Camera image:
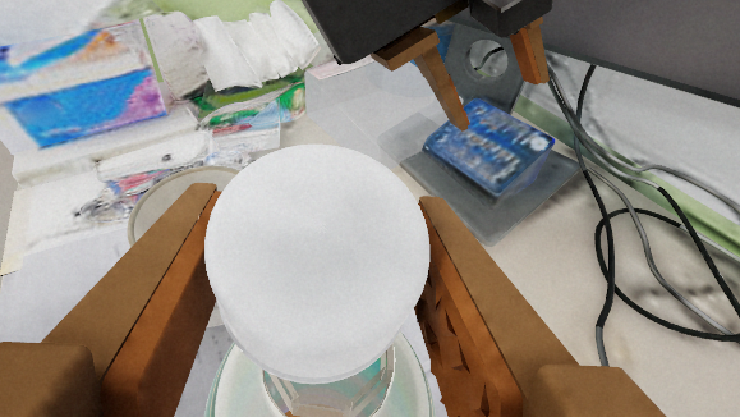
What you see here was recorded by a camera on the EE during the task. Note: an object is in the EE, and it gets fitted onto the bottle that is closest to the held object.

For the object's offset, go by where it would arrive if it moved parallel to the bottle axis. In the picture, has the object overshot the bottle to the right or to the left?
It has overshot to the left.
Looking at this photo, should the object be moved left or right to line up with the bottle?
It should be moved right.
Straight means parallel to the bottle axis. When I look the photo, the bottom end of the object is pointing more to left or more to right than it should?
left
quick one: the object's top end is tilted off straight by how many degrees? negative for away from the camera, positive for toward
+9°
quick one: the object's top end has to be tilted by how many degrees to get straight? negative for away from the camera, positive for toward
-9°
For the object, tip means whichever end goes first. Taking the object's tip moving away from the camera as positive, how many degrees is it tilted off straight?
9°
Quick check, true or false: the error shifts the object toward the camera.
False
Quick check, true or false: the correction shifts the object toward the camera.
True
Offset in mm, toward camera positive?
-2.4 mm
